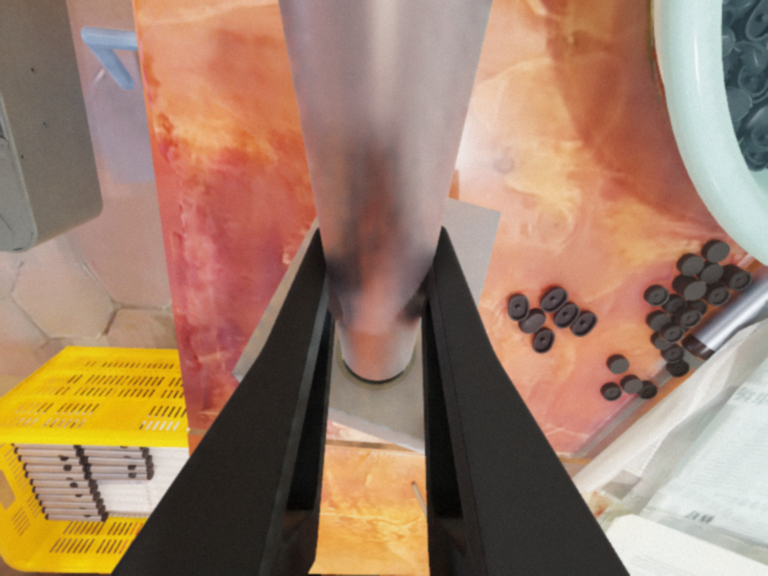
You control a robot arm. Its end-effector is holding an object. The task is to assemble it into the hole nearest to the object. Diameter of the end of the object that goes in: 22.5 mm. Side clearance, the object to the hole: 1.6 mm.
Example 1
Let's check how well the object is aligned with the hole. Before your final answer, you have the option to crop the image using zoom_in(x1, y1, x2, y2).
zoom_in(160, 200, 500, 540)
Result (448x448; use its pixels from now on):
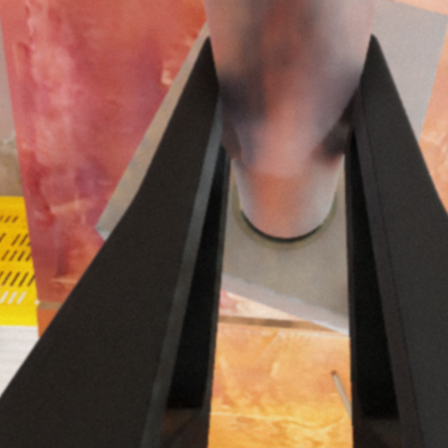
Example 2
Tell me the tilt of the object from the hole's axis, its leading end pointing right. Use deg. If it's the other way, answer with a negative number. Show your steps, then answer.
Leading end at [286, 191]
50 mm back along its center line: [289, 75]
If it were straight, that would be at [297, 76]
The difference has a component of 7.9 px left
At about 6.23 px/mm, that's 7.9 / 6.23 = 1.3 mm
Its back end leans asin(1.3 / 50) = 1° that way, so its leading end points right
Answer: +1
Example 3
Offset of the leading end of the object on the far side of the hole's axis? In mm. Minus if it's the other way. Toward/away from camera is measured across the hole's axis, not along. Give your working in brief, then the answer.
Leading end at [286, 191], hole at [284, 198]
Gap along the axis ≈ 24.7 mm
Pushed straight in, it lands at [283, 224]
Its miss has a component of 26.1 px toward the camera
Scale that way ≈ 3.39 px/mm
Offset = 26.1 / 3.39 = 7.7 mm
Answer: -7.7
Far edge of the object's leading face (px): [290, 149]
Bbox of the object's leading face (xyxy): [239, 149, 333, 237]
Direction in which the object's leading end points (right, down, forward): [-0.02, 0.49, 0.87]
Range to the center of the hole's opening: 15.9 cm
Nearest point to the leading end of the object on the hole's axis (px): [287, 162]
